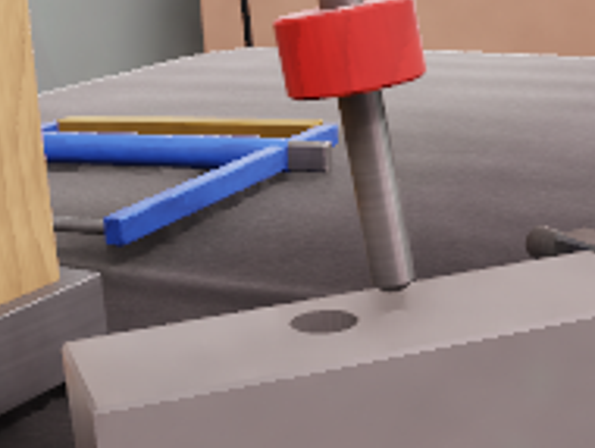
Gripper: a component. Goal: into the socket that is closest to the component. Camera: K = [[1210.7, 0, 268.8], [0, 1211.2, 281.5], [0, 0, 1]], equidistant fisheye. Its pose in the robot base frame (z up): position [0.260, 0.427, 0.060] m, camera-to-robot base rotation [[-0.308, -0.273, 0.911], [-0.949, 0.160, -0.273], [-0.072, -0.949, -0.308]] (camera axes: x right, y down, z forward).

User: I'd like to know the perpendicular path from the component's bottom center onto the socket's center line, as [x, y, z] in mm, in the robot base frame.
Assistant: [-0.6, 8.1, 0.0]

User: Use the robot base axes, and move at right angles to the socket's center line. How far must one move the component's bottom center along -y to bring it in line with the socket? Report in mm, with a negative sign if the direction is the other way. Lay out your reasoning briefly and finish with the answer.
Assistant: Move right ≈ -7.3 mm, along [-0.36, -0.93, 0.00]
Move farther from the camera ≈ -3.4 mm, along [0.93, -0.36, 0.00]
y: -7.3 × -0.93 + -3.4 × -0.36 = 8.0 mm
=> -8.0

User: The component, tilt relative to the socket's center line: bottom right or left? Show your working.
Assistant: Bottom at (394, 288)
20 mm back along its center line: (359, 95)
If it were straight, that would be at (385, 94)
The difference has a component of 26.2 px left
At about 10.19 px/mm, that's 26.2 / 10.19 = 2.6 mm
Its upper end leans asin(2.6 / 20) = 7° that way, so its bottom points right
=> Right

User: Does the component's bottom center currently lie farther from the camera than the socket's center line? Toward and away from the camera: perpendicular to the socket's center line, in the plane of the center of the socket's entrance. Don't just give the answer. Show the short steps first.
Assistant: Bottom at (394, 288), socket at (324, 321)
Gap along the axis ≈ 2.0 mm
Pushed straight in, it lands at (395, 306)
Its miss has a component of 11.5 px farther from the camera
Scale that way ≈ 3.34 px/mm
Offset = 11.5 / 3.34 = 3.4 mm
=> Yes

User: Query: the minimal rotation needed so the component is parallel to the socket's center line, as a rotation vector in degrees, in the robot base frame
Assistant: [6, -5, 0]

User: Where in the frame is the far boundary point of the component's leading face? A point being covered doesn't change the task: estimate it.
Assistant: (394, 282)

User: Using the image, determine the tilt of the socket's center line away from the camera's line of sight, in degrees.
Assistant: 70°

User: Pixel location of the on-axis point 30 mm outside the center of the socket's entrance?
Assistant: (304, 20)

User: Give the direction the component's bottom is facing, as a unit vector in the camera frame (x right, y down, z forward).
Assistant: [0.20, 0.95, 0.26]

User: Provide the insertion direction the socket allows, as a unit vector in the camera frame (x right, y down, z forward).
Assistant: [0.07, 0.95, 0.31]
